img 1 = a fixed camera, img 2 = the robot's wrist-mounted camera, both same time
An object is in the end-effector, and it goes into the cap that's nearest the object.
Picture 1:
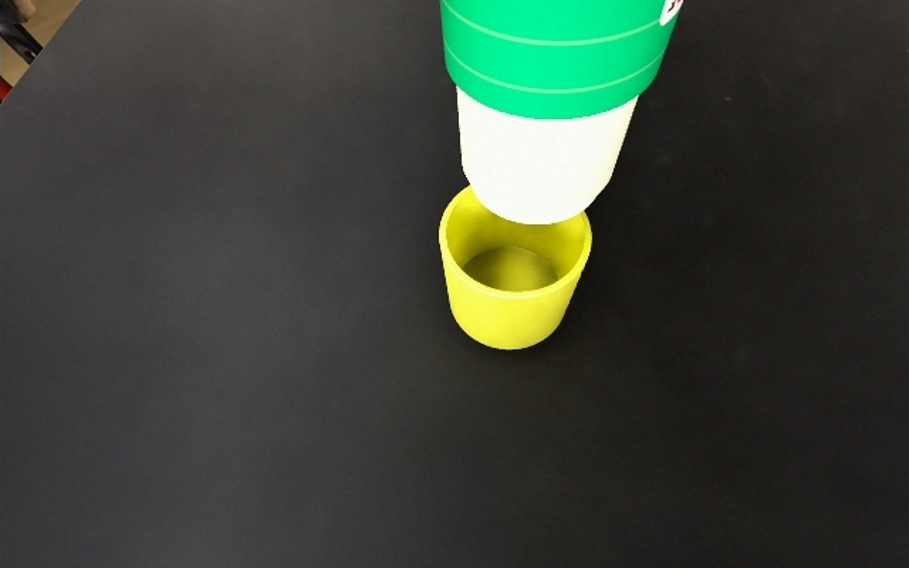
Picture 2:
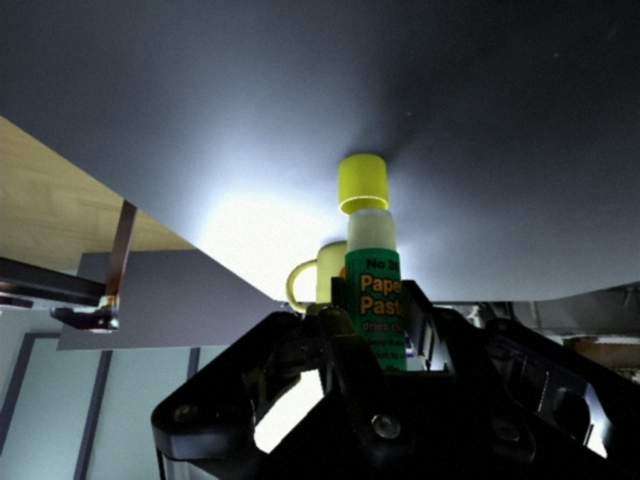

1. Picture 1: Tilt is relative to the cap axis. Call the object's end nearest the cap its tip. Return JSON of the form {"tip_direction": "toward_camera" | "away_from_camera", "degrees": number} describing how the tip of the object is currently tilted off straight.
{"tip_direction": "toward_camera", "degrees": 2.1}
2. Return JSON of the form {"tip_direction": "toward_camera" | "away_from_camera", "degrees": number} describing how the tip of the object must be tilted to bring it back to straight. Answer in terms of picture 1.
{"tip_direction": "away_from_camera", "degrees": 2.1}
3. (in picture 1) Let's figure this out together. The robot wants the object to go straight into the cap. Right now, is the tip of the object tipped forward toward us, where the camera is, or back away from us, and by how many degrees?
Forward toward us, 2.1 degrees.
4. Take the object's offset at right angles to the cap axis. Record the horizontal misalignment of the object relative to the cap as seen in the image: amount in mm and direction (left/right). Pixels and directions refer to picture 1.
2.3 mm right
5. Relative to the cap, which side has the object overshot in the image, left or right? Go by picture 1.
Right
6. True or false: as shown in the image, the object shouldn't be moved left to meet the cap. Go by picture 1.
False
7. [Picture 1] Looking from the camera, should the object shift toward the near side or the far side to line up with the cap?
Near side
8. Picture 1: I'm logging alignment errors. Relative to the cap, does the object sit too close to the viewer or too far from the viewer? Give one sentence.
It sits too far from the viewer.
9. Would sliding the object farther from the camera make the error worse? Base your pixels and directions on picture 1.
Yes
